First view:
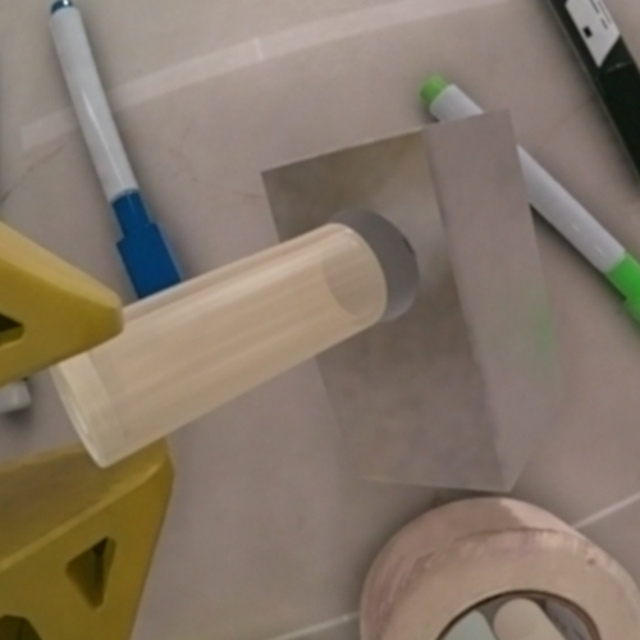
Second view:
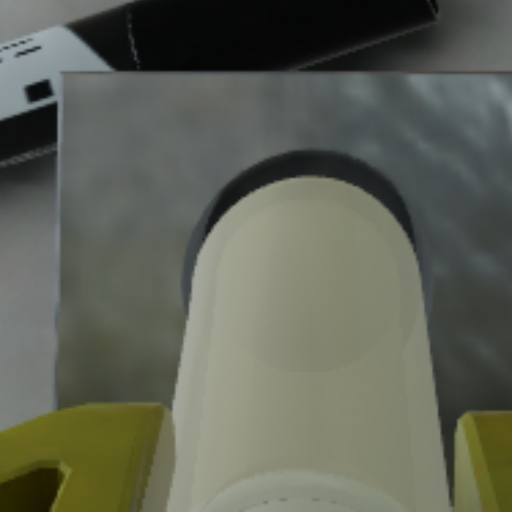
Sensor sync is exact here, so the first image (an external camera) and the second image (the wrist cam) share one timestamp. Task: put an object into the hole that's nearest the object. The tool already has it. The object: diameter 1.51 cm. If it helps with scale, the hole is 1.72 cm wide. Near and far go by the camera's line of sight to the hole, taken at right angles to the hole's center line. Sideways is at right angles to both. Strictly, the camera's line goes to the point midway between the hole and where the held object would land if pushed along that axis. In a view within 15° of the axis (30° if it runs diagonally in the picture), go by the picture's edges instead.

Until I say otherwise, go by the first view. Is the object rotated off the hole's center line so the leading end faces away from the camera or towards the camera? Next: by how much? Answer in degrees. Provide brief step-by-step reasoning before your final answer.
If it were straight, the object would be seen about 40° from end-on
It's seen about 55° from end-on
Its rear end leans 55 - 40 = 15° away from the camera, so its leading end points towards the camera
Answer: towards, 15°
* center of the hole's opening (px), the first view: [365, 267]
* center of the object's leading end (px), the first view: [349, 275]
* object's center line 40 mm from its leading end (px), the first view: [78, 403]
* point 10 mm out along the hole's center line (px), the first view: [324, 291]
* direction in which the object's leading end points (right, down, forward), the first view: [0.62, -0.36, 0.70]
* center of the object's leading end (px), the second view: [307, 286]
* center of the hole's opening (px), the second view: [309, 278]
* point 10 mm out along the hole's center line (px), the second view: [308, 293]
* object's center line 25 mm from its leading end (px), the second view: [304, 463]
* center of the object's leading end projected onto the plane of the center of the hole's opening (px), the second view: [307, 280]
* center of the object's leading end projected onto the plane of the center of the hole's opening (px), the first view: [364, 266]

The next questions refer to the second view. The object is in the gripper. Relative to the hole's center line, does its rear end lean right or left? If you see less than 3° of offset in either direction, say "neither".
neither

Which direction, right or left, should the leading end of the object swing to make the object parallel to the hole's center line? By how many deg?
0°
